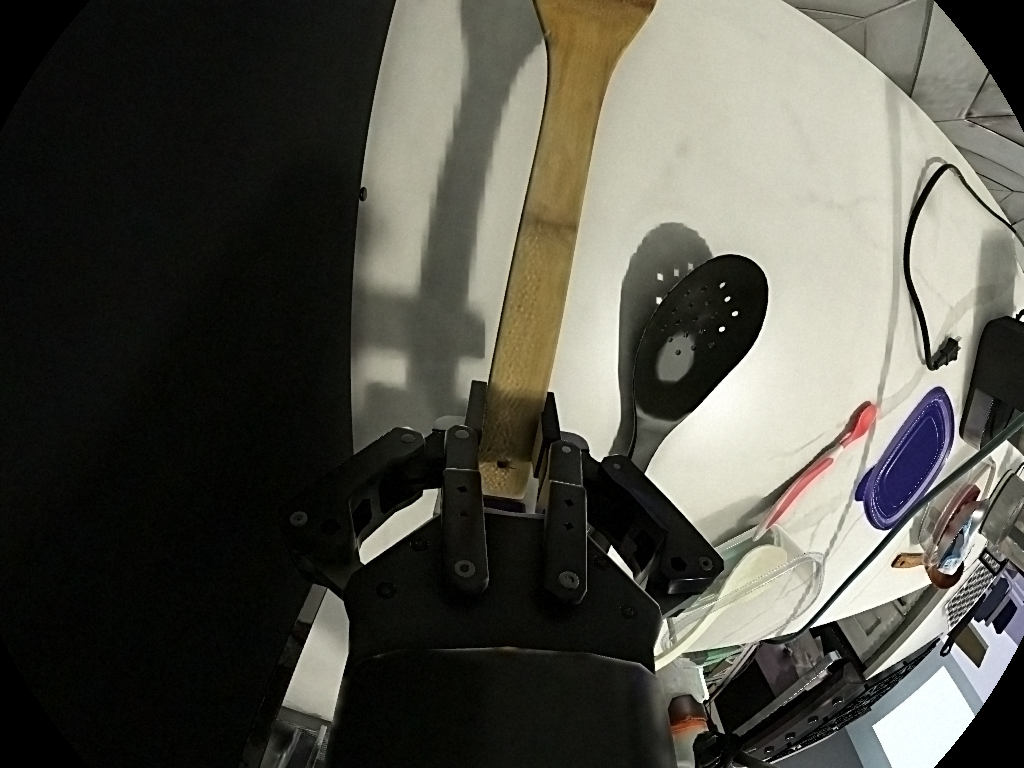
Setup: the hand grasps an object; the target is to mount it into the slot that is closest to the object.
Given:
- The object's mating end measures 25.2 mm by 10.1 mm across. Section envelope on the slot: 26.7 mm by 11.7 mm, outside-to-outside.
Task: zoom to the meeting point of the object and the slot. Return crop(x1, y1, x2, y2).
crop(310, 240, 640, 570)
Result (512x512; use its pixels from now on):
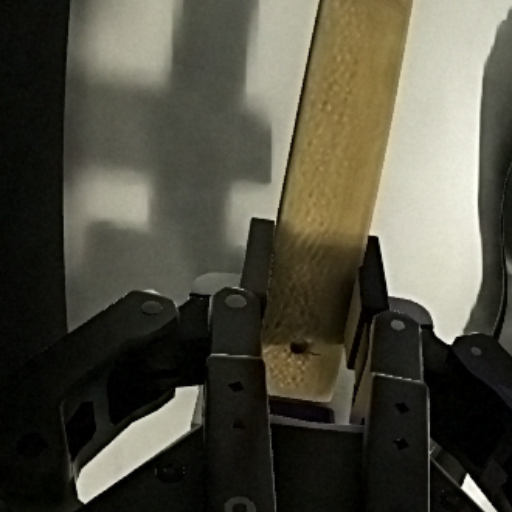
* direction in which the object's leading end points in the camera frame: [-0.18, 0.93, 0.31]
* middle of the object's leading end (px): (289, 390)
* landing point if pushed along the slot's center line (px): (288, 397)
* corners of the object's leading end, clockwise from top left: (250, 376), (328, 387), (330, 405), (248, 394)
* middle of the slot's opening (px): (285, 414)
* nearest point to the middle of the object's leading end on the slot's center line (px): (287, 408)
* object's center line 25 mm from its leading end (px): (304, 319)
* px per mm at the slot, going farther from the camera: 2.1
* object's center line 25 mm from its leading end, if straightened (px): (304, 321)
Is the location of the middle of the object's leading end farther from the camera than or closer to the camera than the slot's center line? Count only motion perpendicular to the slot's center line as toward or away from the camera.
farther
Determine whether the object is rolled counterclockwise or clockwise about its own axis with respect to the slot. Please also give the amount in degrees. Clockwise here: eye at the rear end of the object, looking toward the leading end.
1° counterclockwise
